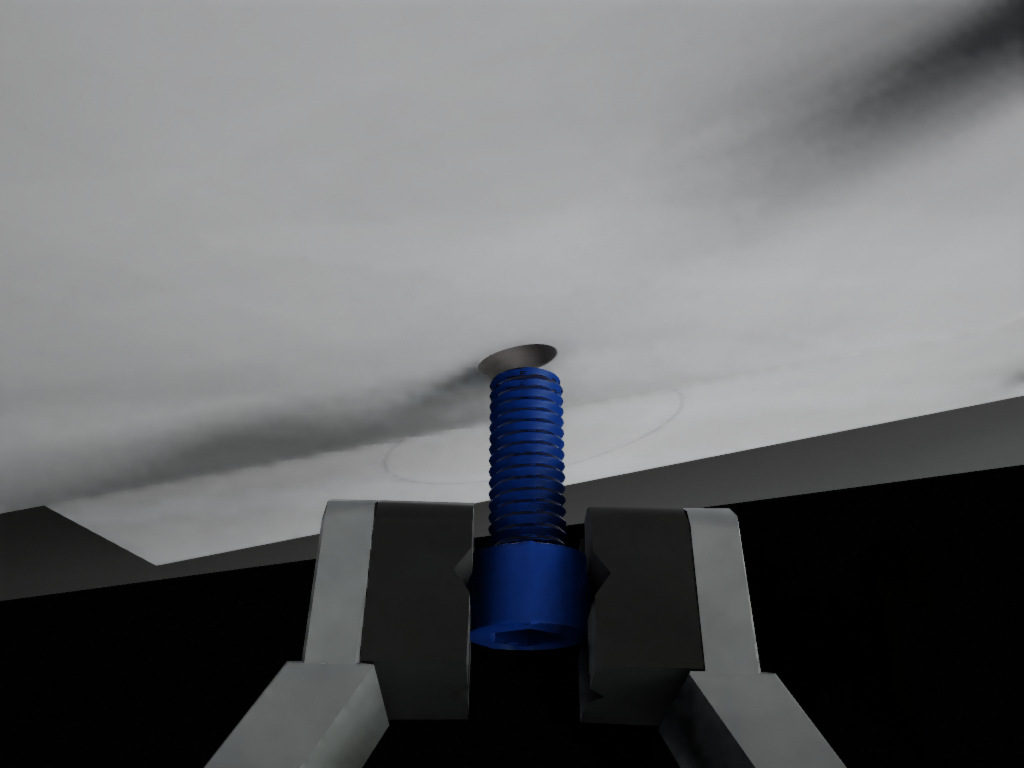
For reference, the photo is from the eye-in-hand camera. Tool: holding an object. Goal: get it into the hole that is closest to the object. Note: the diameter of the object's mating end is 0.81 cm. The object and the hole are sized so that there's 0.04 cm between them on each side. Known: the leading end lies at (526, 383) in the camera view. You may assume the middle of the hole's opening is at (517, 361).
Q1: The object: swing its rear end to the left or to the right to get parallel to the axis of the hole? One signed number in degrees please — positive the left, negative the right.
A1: -11
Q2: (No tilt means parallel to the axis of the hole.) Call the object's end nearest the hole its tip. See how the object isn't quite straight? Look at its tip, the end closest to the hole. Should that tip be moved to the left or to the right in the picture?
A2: Left
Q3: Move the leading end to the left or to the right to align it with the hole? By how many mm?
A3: 0 mm
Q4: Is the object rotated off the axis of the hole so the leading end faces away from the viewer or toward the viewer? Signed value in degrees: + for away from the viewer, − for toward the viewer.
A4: 9
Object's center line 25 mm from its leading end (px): (528, 605)
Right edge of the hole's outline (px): (556, 352)
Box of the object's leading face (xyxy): [490, 367, 562, 399]
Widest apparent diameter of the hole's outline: 79 px
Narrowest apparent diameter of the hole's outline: 27 px
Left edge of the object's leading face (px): (490, 385)
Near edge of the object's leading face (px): (523, 367)
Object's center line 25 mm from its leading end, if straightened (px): (577, 605)
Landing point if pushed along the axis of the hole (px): (520, 360)
